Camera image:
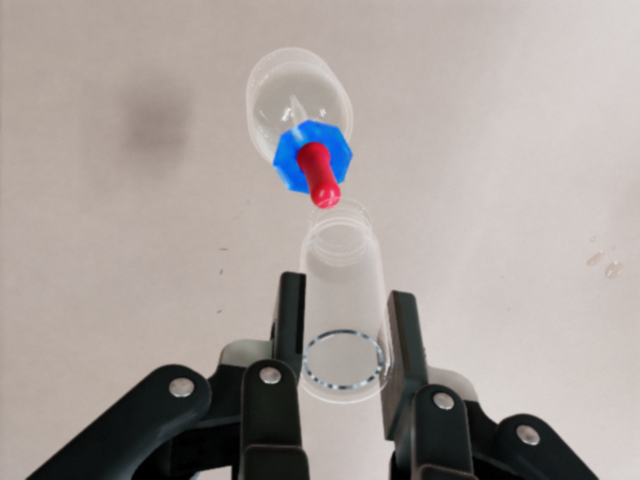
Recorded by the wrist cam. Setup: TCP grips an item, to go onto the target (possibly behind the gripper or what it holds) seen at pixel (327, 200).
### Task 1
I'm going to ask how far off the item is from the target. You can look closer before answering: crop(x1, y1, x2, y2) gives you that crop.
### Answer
crop(230, 130, 390, 290)
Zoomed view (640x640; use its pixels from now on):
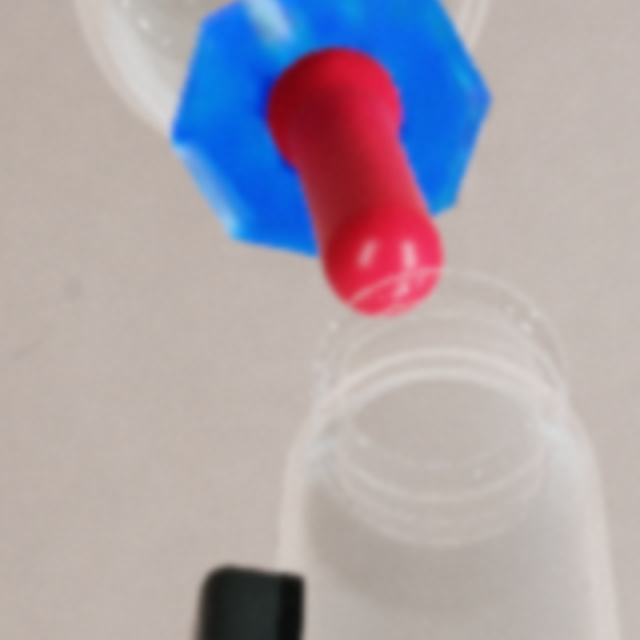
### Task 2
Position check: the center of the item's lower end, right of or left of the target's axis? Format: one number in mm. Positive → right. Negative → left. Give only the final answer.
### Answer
+1
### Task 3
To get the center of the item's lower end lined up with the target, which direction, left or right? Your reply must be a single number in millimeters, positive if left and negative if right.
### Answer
+1
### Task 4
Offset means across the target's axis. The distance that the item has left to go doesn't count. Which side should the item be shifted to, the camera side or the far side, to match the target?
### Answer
The far side, 4 mm.
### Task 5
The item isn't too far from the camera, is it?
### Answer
No, it isn't.
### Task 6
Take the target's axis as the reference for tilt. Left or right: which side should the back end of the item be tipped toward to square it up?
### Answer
Right
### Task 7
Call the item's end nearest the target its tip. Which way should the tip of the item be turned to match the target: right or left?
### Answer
Left
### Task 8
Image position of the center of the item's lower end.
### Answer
(439, 377)
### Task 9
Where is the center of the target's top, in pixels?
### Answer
(390, 281)
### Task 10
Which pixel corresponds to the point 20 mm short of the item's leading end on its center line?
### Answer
(442, 498)
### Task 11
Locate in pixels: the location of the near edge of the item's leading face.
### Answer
(403, 269)
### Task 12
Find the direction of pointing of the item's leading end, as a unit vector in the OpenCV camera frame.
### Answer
[0.02, -0.54, 0.84]
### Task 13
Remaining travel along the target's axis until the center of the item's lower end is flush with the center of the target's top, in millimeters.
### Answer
28 mm
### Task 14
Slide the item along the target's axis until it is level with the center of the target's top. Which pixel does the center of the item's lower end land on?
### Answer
(391, 239)
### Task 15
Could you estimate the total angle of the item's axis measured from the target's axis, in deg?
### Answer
9
